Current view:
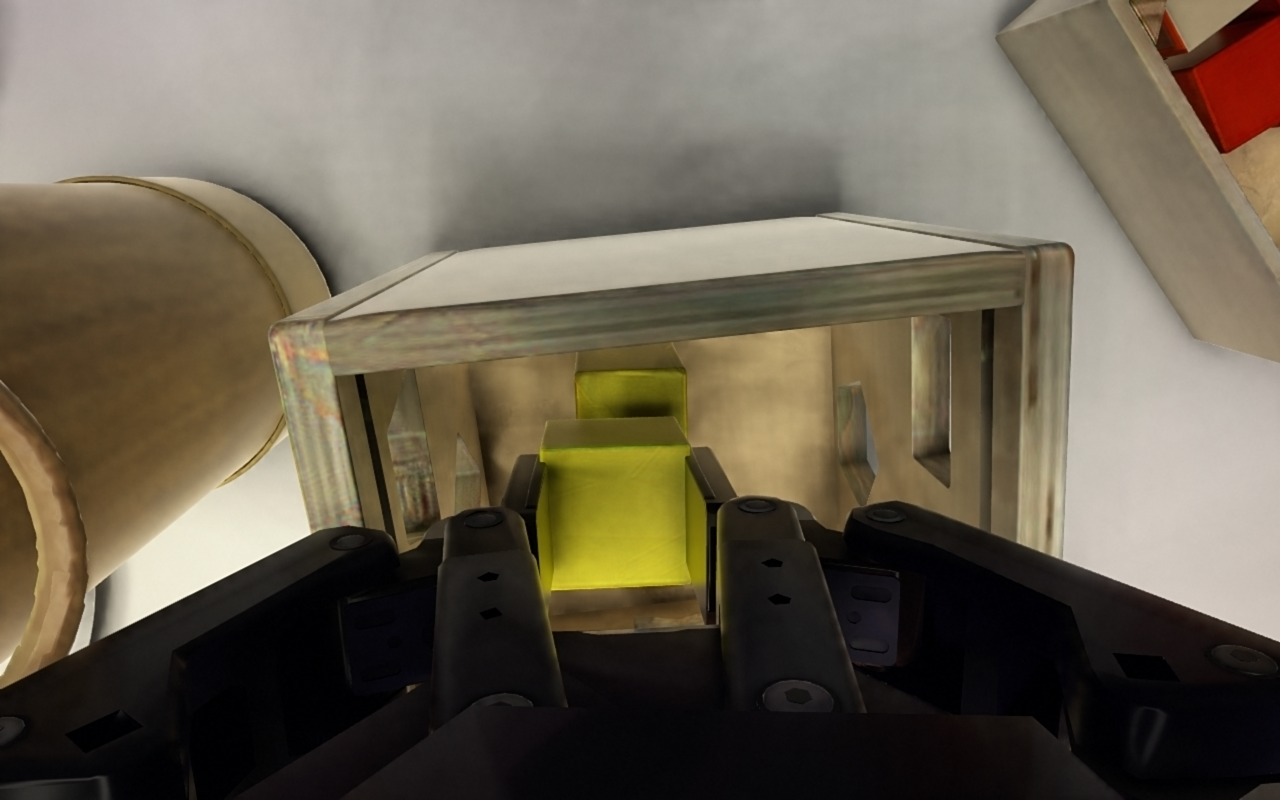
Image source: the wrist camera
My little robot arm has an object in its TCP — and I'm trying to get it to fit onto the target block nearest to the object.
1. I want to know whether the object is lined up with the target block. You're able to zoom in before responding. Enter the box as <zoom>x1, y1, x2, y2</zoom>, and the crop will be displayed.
<zoom>510, 310, 760, 560</zoom>
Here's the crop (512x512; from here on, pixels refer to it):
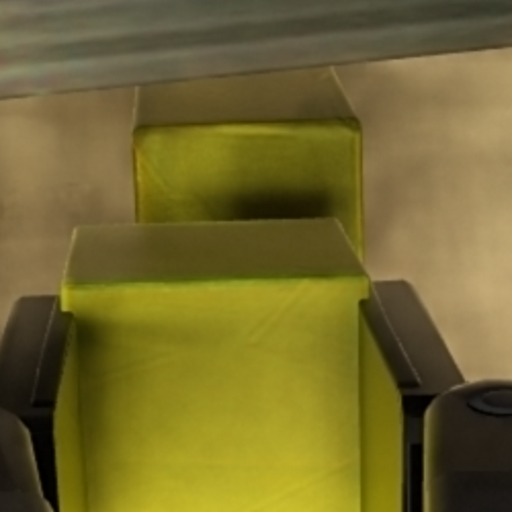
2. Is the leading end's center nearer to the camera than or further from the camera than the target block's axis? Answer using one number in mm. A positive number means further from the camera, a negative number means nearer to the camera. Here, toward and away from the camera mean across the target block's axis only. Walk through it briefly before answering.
Leading end at x=209, y=347, target block at x=250, y=234
Gap along the axis ≈ 28.1 mm
Pushed straight on, it lands at x=205, y=270
Its miss has a component of 31.2 px further from the camera
Scale that way ≈ 7.48 px/mm
Offset = 31.2 / 7.48 = 4.2 mm
So: 4.2
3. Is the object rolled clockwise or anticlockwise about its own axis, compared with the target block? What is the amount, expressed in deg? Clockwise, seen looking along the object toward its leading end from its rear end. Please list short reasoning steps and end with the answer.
Across its leading end, its midline runs from x=78, y=351 to x=340, y=342
Matched to the target block, that would run from x=78, y=353 to x=340, y=340
So it's rolled about 1° clockwise
So: clockwise, 1°
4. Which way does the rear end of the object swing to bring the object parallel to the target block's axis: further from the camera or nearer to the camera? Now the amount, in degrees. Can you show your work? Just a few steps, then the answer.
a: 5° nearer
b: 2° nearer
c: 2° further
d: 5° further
Leading end at x=209, y=347
20 mm back along its center line: x=216, y=401
If it were straight, that would be at x=213, y=416
The difference has a component of 14.5 px nearer to the camera
At about 9.27 px/mm, that's 14.5 / 9.27 = 1.6 mm
Its rear end leans asin(1.6 / 20) = 5° that way, so its leading end points further from the camera
So: d
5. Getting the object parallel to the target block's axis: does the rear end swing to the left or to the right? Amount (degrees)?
left, 1°
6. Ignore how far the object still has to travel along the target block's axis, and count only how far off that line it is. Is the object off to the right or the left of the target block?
It's off to the left.
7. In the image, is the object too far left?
Yes
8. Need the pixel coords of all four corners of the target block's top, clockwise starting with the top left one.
x=130, y=128, x=363, y=118, x=366, y=336, x=141, y=346
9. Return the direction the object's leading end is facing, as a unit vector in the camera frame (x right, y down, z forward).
[-0.07, -0.18, 0.98]
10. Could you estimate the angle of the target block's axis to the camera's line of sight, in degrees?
17°
